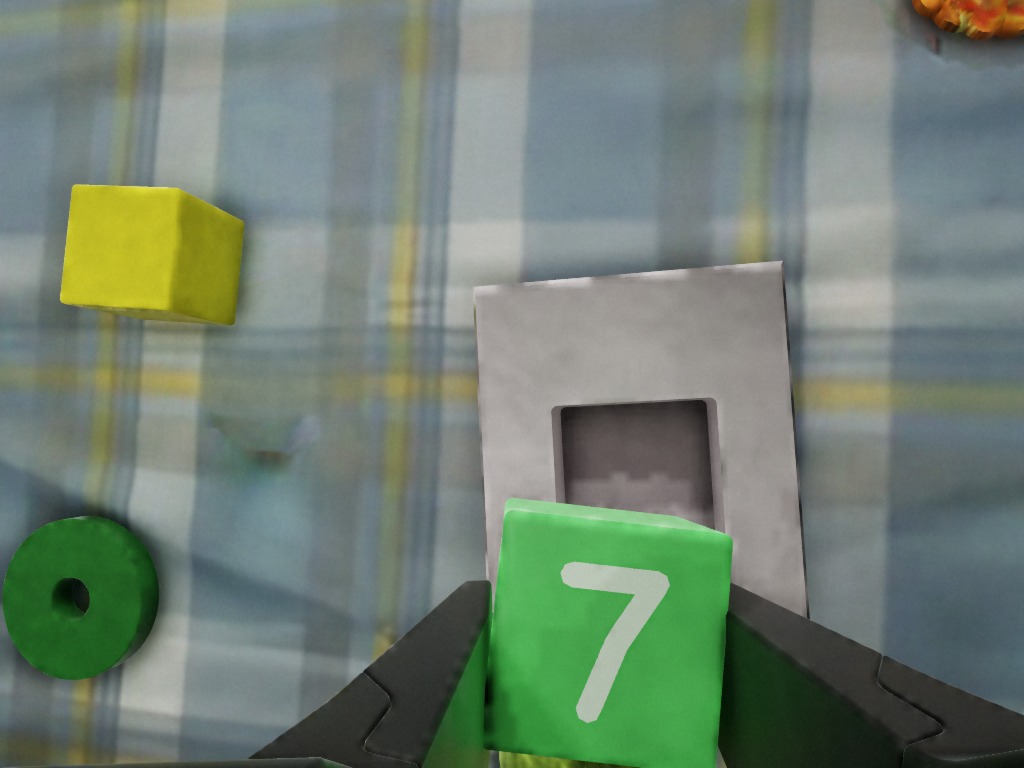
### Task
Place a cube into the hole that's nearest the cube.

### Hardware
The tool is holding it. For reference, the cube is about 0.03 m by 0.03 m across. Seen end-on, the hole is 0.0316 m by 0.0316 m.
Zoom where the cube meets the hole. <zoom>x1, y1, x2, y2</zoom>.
<zoom>320, 198, 890, 768</zoom>
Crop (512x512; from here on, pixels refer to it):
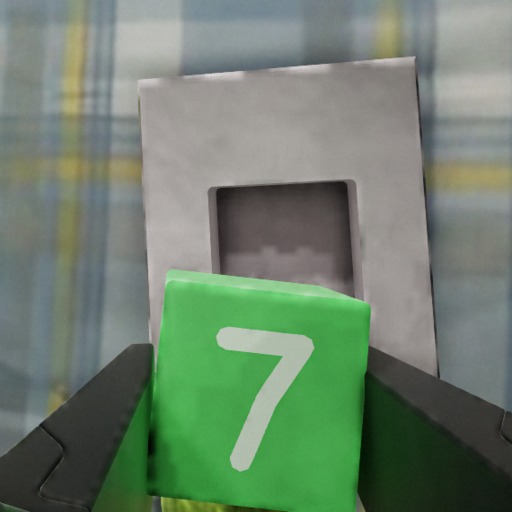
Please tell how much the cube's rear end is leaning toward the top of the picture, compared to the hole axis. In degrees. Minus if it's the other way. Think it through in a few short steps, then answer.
Leading end at (237, 357)
30 mm back along its center line: (259, 398)
If it were straight, that would be at (222, 410)
The difference has a component of 12.2 px toward the top of the picture
At about 7.2 px/mm, that's 12.2 / 7.2 = 1.7 mm
Its rear end leans asin(1.7 / 30) = 3° that way, so its leading end points toward the bottom of the picture
Final answer: 3
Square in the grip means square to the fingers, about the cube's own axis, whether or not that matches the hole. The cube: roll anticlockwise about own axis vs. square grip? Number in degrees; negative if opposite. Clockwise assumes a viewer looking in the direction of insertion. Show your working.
Across its leading end, its midline runs from (158, 348) to (316, 366)
Square in the fingers, that would run from (157, 359) to (316, 354)
So it's rolled about 8° clockwise
Final answer: -8
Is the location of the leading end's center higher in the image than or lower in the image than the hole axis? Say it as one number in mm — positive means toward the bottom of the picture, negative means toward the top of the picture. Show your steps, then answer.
Leading end at (237, 357), hole at (284, 256)
Gap along the axis ≈ 17.2 mm
Pushed straight in, it lands at (242, 337)
Its miss has a component of 81.7 px toward the bottom of the picture
Scale that way ≈ 4.69 px/mm
Offset = 81.7 / 4.69 = 17.4 mm
Final answer: 17.4
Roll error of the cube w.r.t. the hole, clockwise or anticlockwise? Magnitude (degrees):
Clockwise, 9°
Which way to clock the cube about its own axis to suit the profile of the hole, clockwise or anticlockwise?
Anticlockwise
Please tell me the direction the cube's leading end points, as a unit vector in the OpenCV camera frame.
[0.00, 0.10, 0.99]
